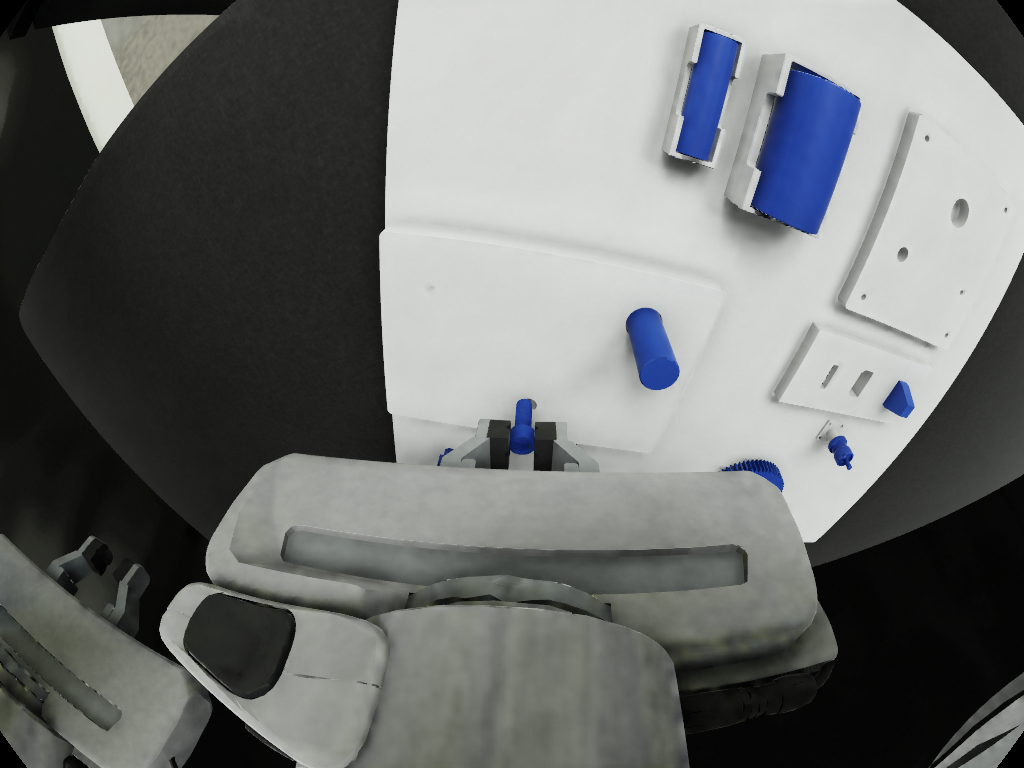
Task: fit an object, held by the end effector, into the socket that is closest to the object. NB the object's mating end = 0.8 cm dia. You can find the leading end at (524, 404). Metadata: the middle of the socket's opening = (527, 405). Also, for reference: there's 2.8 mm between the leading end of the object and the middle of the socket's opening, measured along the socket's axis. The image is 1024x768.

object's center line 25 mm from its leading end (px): (522, 440)
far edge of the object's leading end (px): (523, 410)
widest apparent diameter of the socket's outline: 18 px
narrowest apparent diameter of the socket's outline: 13 px
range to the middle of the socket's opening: 21.8 cm
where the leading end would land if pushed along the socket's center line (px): (524, 401)

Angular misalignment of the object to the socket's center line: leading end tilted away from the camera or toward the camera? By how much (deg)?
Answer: away, 1°

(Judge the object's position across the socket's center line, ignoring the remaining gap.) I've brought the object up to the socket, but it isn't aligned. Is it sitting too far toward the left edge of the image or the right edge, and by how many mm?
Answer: The left edge, 1.8 mm

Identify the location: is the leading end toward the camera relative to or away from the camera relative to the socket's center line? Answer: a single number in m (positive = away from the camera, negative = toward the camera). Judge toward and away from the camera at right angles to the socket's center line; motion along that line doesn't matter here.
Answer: -0.0027

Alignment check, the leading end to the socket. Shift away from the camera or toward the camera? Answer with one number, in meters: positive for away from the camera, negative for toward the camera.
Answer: +0.0027
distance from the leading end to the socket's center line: 0.0033 m
